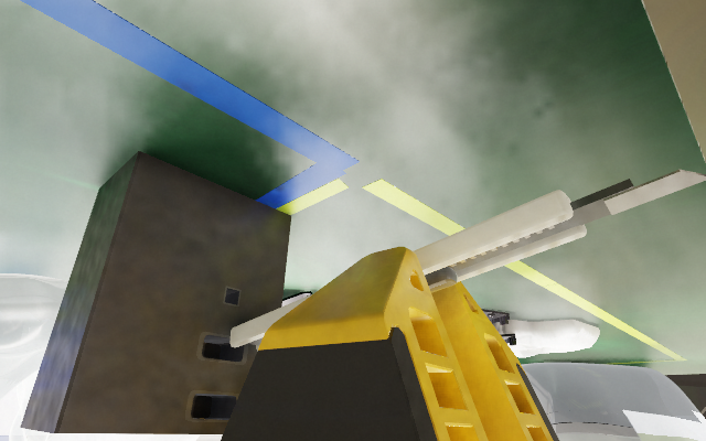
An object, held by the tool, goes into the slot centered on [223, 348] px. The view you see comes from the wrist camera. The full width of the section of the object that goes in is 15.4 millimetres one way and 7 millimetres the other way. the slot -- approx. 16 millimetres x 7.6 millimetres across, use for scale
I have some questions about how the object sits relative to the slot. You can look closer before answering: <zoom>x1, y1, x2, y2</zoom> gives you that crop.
<zoom>170, 280, 290, 400</zoom>
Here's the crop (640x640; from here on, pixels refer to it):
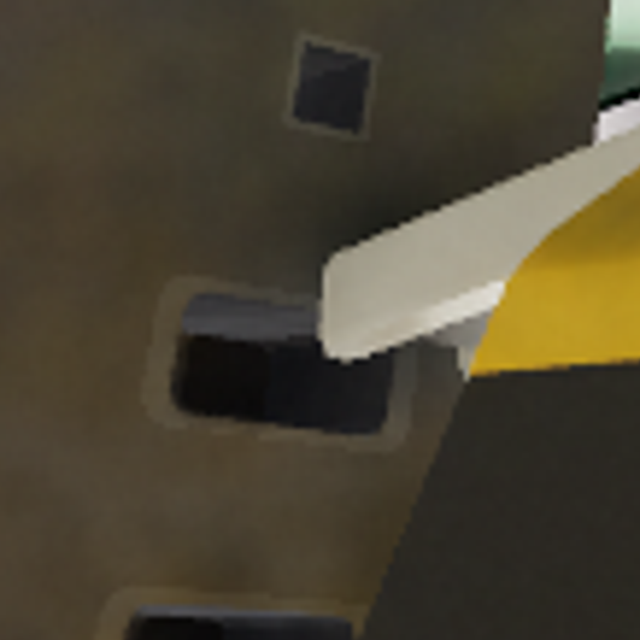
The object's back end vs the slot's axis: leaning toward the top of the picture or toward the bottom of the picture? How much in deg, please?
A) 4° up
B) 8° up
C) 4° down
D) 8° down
B
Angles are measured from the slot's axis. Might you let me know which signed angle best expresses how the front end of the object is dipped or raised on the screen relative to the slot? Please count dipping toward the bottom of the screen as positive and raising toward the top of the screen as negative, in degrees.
+8°
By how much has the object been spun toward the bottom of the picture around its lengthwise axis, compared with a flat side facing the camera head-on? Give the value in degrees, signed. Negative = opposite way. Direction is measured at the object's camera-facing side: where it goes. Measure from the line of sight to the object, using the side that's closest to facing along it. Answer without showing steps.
-26
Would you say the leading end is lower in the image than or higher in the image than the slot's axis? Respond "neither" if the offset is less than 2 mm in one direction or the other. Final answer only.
neither
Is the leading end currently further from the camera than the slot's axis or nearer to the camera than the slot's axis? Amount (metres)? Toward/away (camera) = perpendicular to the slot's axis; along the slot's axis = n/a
0.0078 m further
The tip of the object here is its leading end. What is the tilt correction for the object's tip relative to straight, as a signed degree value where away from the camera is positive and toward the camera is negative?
+8°
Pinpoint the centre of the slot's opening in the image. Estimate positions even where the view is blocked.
x=288, y=365
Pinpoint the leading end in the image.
x=404, y=325
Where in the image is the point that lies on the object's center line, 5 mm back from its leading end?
x=453, y=306
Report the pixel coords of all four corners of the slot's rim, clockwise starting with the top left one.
x=187, y=288, x=400, y=324, x=383, y=439, x=165, y=410
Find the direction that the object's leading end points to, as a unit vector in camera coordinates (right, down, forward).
[-0.77, 0.39, 0.50]
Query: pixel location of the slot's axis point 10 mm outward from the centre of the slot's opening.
x=370, y=353
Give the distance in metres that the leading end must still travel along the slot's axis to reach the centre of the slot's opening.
0.0021 m
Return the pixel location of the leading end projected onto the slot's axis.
x=304, y=363
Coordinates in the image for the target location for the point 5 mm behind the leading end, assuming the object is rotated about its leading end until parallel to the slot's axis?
x=446, y=318
